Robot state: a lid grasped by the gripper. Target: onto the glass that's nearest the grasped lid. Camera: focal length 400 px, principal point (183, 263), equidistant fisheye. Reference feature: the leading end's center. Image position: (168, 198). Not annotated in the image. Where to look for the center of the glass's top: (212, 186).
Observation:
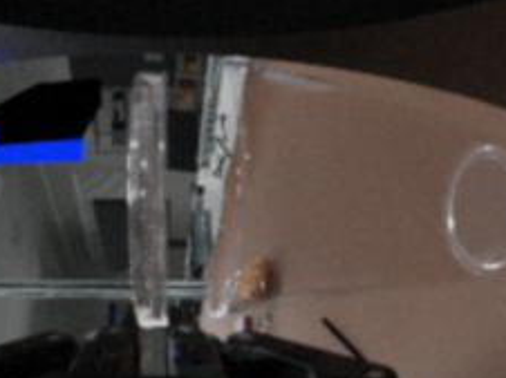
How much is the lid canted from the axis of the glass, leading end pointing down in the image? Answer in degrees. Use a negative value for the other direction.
-2

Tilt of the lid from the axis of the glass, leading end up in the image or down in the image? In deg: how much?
up, 2°

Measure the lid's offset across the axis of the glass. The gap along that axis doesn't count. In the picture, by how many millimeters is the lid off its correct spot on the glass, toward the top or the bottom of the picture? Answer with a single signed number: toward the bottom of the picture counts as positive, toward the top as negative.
+4.8 mm

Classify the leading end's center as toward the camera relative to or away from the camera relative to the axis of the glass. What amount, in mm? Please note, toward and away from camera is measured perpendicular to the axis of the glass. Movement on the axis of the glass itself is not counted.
Can't tell exactly from this view: somewhere between 14.0 mm toward and 14.0 mm away. A closer look or another angle would help.

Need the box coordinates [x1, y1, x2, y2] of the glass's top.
[199, 57, 237, 318]

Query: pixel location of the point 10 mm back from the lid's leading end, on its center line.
(142, 199)

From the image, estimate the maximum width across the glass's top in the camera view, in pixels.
262 px

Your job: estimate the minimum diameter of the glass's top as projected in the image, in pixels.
37 px

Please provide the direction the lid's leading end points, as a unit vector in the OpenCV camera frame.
[1.00, -0.02, 0.04]

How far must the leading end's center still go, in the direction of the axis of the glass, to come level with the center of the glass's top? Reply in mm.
16.4 mm

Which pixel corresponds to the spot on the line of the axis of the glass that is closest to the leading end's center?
(168, 186)

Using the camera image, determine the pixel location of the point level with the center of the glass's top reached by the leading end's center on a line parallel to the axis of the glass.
(209, 199)

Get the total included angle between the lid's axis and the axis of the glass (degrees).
2°
